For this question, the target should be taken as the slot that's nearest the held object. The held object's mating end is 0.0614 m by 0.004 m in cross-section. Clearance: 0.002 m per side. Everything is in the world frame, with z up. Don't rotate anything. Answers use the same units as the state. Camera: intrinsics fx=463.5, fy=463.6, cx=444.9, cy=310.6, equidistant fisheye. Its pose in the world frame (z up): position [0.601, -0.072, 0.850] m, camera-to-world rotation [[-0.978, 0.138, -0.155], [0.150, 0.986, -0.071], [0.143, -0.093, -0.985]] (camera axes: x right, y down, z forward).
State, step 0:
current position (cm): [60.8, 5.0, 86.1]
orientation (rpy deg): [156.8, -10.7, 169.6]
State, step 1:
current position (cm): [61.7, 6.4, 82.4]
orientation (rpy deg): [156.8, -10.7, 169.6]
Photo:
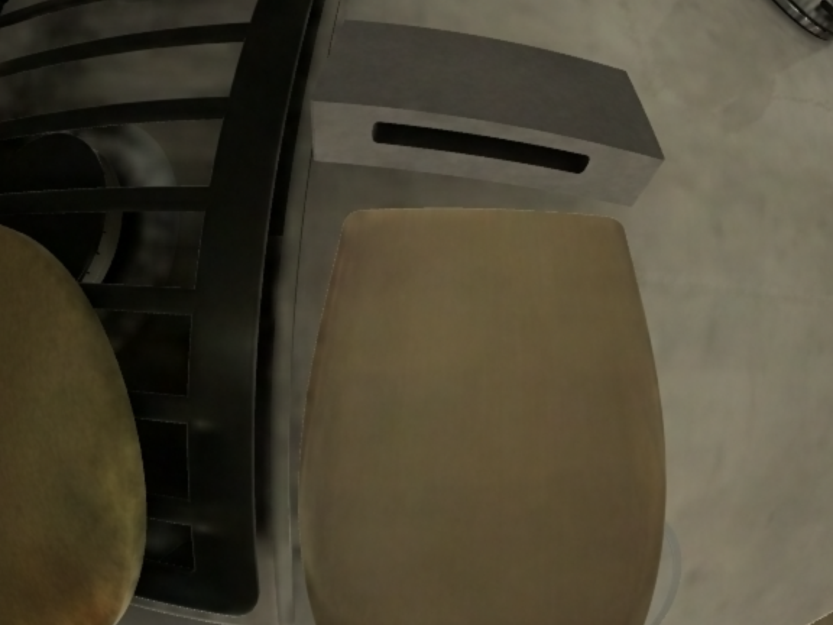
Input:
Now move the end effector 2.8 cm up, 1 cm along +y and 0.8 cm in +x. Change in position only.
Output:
[0.8, 1.0, 2.8]
